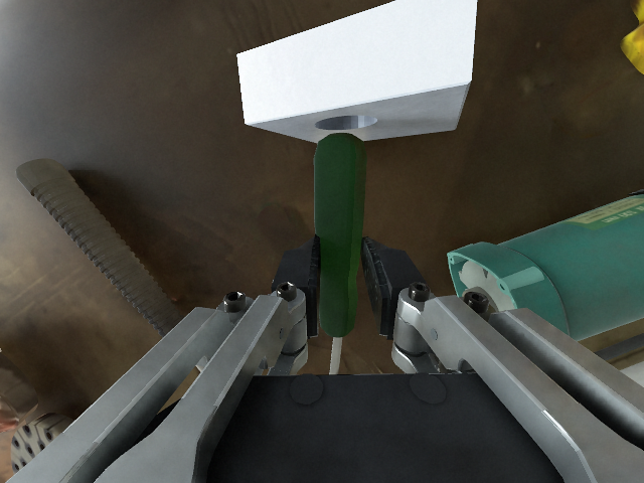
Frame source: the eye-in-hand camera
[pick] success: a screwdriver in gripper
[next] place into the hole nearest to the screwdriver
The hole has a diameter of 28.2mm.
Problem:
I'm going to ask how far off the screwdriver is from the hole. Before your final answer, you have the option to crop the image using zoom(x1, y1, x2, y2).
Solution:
zoom(240, 30, 520, 310)
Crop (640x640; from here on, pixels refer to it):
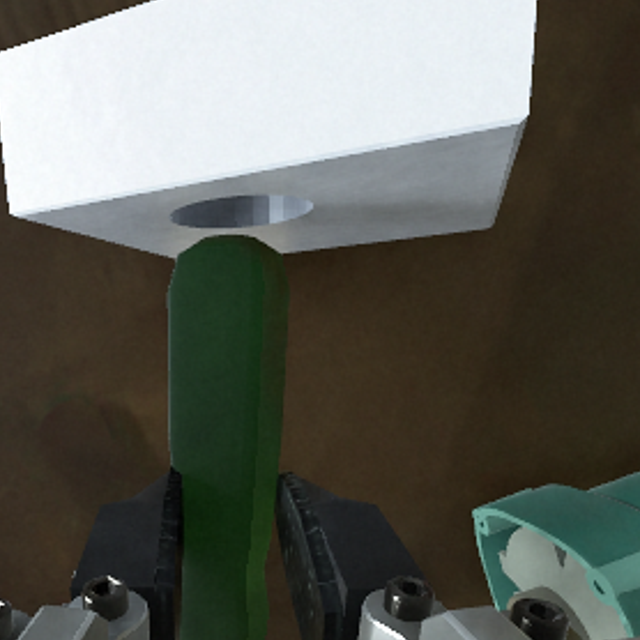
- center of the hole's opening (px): (239, 213)
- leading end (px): (231, 240)
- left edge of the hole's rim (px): (168, 219)
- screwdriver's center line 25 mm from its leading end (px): (225, 368)
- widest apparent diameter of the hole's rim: 146 px
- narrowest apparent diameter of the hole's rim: 32 px
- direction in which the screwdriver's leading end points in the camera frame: [0.03, -0.98, -0.18]
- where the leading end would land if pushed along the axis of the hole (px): (230, 214)

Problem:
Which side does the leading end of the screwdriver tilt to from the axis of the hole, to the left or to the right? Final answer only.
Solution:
right

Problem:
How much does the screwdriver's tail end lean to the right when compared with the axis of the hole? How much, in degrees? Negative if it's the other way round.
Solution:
-4

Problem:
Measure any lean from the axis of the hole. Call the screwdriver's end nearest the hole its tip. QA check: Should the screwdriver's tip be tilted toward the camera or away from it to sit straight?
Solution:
The tip should be tilted 3° toward the camera.

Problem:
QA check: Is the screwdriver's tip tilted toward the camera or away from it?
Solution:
The tip is tilted 3° away from the camera.
